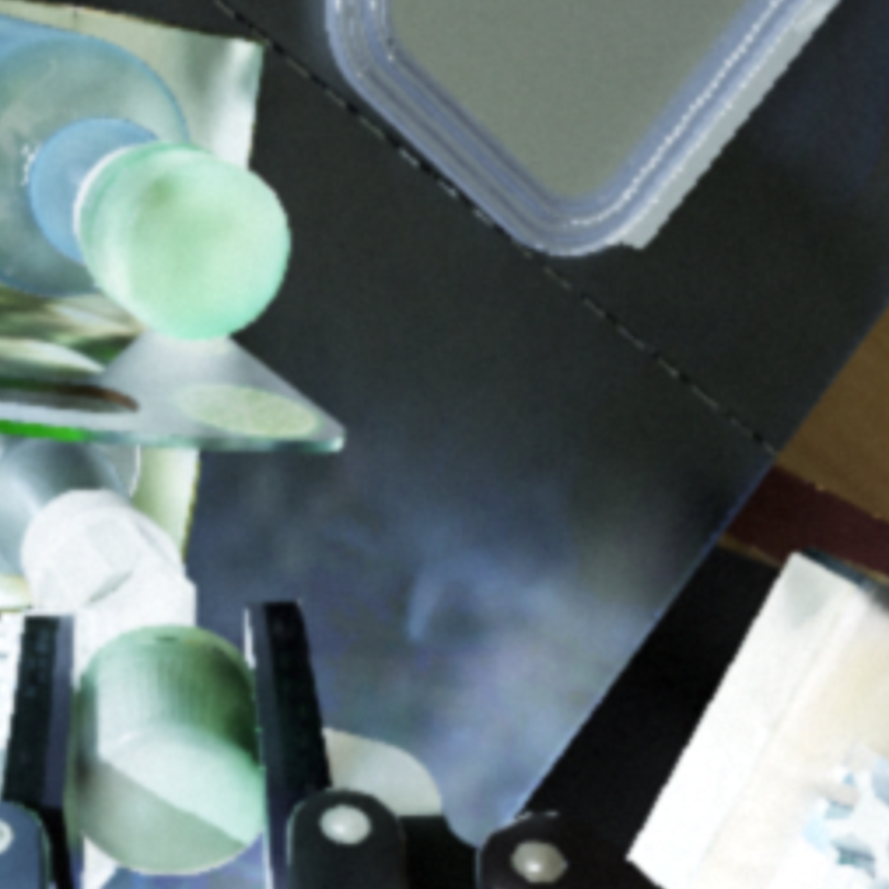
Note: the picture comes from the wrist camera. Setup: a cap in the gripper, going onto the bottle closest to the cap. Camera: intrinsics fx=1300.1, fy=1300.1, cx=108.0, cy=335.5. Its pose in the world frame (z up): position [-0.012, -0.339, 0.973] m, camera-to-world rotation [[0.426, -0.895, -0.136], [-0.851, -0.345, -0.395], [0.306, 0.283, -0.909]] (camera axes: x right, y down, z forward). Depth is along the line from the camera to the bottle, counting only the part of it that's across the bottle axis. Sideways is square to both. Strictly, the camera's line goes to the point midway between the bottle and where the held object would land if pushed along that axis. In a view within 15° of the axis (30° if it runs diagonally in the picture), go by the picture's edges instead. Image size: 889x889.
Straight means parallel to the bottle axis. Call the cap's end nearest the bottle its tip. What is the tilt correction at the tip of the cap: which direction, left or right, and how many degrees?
Left, 21°
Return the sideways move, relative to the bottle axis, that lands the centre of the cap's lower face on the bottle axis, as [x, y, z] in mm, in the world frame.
[2.6, 0.8, 0.0]
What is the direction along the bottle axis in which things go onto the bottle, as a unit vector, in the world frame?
[0.00, 0.00, -1.00]
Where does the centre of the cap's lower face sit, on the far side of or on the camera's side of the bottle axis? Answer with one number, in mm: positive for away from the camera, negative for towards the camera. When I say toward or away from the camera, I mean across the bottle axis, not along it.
+2
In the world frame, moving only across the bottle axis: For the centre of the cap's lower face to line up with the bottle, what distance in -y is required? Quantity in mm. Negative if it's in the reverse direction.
-1
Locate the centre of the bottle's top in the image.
(133,621)
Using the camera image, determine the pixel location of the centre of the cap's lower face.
(167,695)
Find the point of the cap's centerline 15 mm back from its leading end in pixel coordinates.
(169,776)
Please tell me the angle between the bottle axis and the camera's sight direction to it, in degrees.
35 degrees
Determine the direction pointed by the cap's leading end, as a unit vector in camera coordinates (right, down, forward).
[0.03, -0.44, 0.90]
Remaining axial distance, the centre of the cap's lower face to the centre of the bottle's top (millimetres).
16 mm
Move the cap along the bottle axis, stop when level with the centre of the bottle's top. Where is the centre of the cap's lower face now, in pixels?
(130,637)
